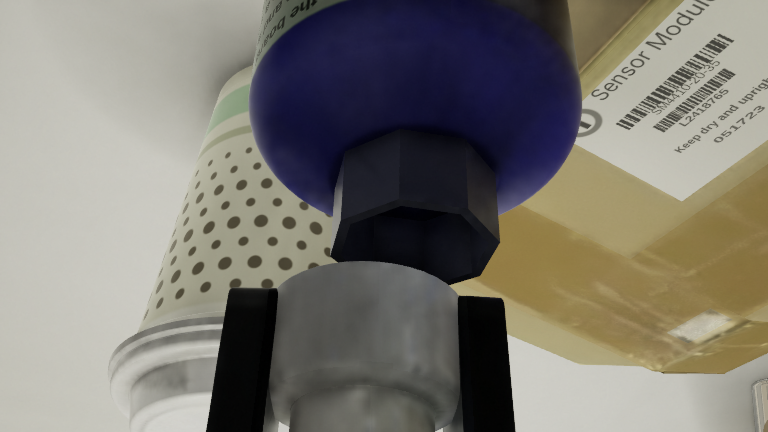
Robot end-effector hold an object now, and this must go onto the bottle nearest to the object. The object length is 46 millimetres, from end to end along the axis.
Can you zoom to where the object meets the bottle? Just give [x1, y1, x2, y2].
[210, 22, 620, 432]
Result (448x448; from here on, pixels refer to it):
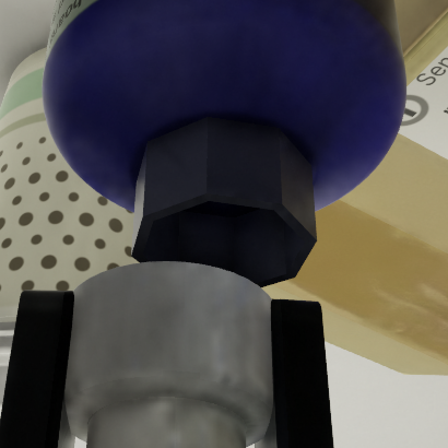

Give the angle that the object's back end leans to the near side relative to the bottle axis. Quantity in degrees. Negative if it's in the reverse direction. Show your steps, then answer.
If it were straight, the object would be seen about 61° from end-on
It's seen about 61° from end-on
Its back end leans 61 - 61 = 0°
Final answer: 0

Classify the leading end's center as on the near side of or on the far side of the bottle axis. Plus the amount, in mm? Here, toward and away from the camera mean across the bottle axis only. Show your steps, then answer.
Leading end at [171, 315], bottle at [222, 248]
Gap along the axis ≈ 2.7 mm
Pushed straight on, it lands at [171, 298]
Its miss has a component of 50.6 px to the far side
Scale that way ≈ 3.94 px/mm
Offset = 50.6 / 3.94 = 12.8 mm
Final answer: 12.8 mm to the far side

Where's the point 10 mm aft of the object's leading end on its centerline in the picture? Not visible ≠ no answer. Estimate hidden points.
[168, 384]

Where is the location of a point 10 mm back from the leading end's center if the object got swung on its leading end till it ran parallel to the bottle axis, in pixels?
[168, 384]

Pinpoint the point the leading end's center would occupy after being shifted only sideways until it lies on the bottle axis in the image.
[222, 267]
